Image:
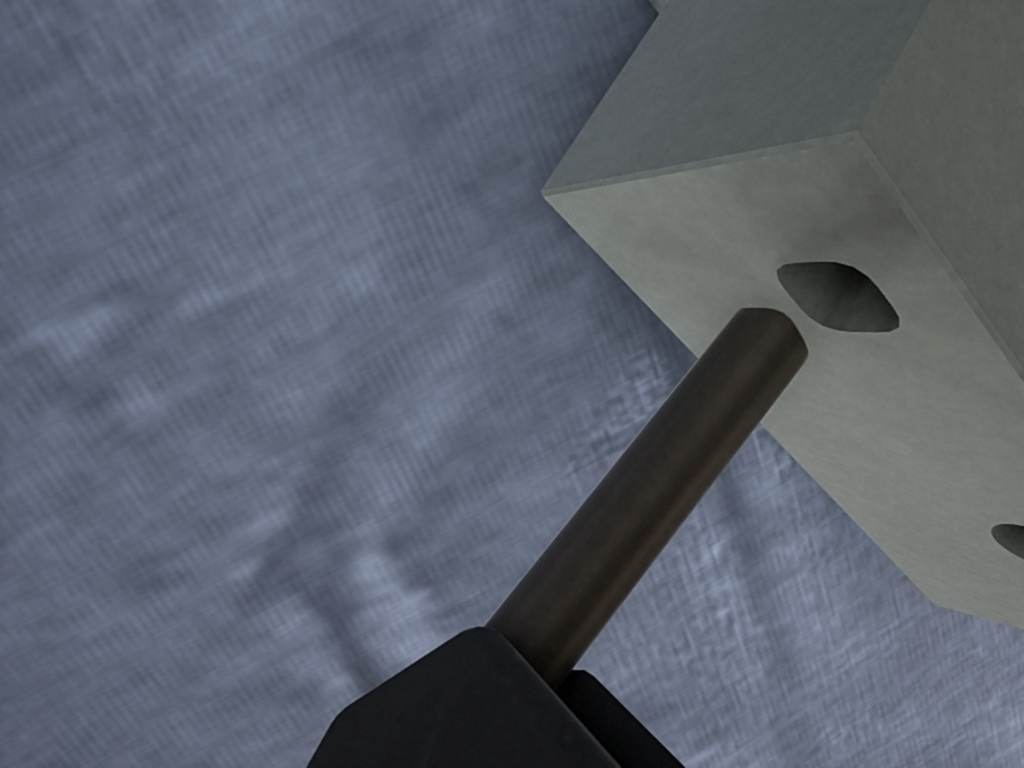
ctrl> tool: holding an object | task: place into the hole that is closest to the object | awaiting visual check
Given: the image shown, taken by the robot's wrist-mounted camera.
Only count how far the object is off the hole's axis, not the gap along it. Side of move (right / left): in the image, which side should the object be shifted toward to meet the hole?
Right

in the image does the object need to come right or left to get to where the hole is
right

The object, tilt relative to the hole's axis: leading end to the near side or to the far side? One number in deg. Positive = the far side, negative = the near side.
5

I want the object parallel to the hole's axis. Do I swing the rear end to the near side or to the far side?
far side

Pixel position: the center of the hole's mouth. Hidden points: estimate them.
(836, 298)

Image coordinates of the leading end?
(776, 328)

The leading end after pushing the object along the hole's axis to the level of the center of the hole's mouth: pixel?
(803, 280)

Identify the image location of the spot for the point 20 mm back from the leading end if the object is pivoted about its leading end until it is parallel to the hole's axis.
(668, 524)
